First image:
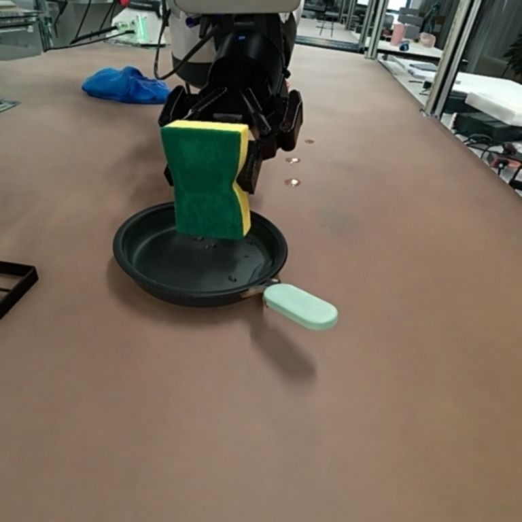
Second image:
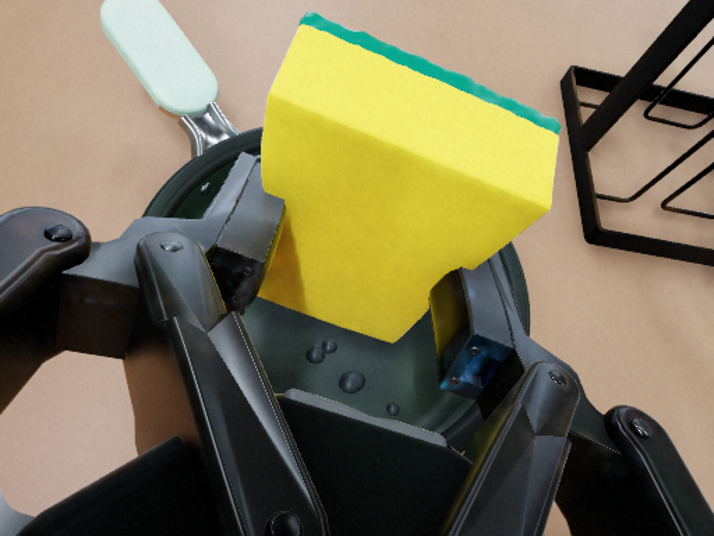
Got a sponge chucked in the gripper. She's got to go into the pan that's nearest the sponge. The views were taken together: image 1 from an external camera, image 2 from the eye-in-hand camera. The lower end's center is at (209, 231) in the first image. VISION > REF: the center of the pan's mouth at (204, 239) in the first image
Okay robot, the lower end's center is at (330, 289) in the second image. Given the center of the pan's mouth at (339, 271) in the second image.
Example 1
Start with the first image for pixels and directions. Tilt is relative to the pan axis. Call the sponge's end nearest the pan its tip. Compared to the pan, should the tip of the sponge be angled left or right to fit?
Left.
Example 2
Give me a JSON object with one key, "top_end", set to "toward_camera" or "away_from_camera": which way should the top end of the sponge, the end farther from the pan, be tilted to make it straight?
{"top_end": "toward_camera"}
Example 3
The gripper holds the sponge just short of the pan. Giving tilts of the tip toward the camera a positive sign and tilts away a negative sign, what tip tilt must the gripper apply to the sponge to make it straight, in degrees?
-3°
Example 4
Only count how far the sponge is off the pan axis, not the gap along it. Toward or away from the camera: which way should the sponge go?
Toward the camera
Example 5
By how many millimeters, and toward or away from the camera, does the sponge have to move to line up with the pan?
9.5 mm toward the camera.
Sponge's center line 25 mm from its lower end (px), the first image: (207, 208)
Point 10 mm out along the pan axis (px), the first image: (204, 230)
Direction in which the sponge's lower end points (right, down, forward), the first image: [0.00, 0.83, 0.56]
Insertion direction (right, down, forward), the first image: [-0.11, 0.80, 0.58]
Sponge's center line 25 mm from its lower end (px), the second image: (348, 261)
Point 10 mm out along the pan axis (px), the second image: (343, 260)
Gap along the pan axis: 0.34 cm
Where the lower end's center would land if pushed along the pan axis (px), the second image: (328, 293)
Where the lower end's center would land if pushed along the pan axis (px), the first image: (209, 234)
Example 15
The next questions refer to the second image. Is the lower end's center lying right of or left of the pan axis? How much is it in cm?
0.13 cm left
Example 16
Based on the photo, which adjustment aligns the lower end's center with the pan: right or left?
Right
